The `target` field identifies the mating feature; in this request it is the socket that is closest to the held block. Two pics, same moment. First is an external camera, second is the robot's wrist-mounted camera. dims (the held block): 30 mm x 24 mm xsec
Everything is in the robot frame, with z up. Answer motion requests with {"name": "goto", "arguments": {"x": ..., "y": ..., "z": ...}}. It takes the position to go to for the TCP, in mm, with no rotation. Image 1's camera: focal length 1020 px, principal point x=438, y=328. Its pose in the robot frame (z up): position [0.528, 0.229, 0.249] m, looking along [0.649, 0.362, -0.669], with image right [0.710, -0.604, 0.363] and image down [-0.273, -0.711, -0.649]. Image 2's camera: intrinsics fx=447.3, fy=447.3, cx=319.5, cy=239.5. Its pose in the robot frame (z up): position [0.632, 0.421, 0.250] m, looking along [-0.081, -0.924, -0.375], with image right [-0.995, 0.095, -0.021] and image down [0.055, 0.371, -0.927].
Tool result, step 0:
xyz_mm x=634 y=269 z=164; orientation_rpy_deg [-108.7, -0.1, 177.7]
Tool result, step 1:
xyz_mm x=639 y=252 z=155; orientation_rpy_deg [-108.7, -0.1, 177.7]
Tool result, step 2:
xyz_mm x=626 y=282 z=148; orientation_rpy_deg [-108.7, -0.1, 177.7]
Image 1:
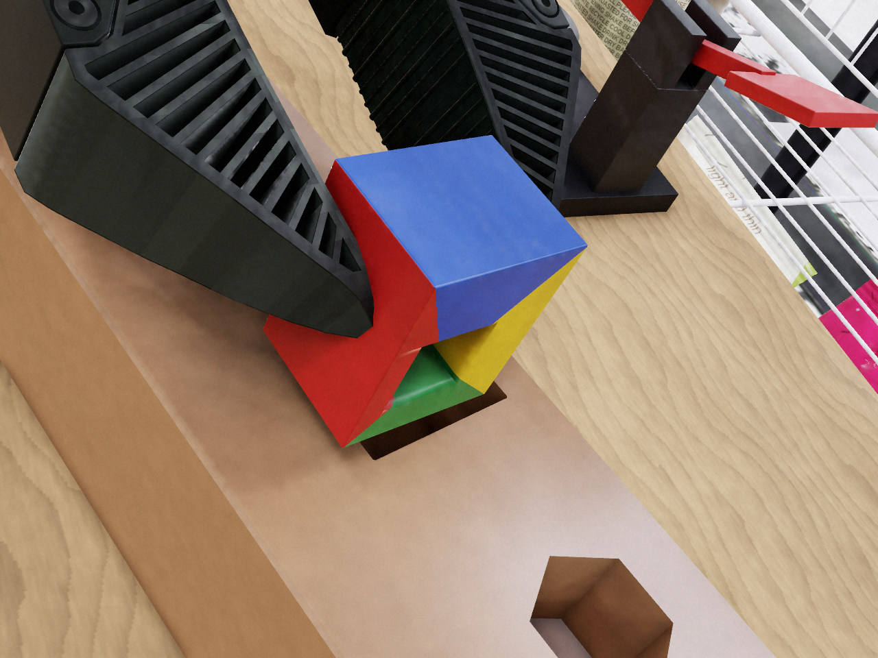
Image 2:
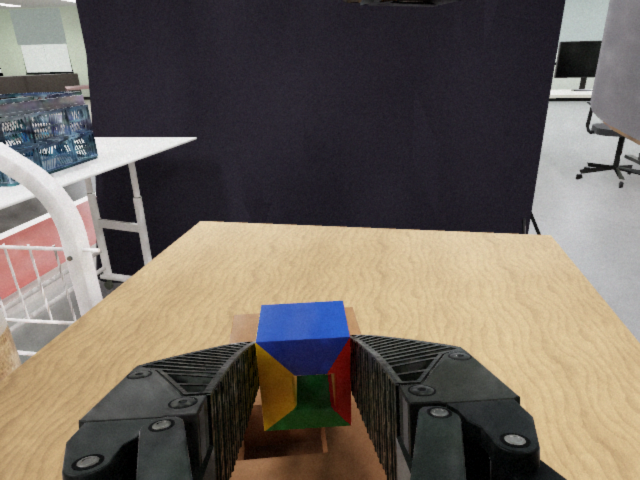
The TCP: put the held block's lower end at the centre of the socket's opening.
{"name": "goto", "arguments": {"x": 636, "y": 283, "z": 139}}
